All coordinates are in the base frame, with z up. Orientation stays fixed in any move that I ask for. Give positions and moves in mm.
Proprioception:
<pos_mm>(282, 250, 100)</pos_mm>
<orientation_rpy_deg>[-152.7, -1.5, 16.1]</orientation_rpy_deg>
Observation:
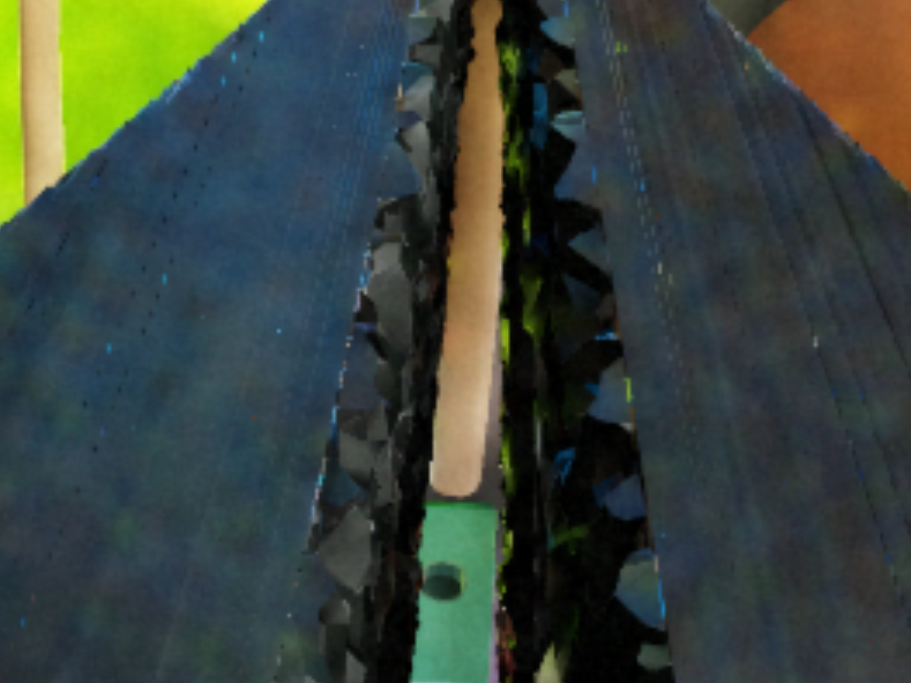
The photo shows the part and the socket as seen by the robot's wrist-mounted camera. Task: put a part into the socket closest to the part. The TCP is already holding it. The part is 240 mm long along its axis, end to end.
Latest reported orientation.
[-152.7, -1.5, 16.1]

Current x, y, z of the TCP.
(282, 250, 100)
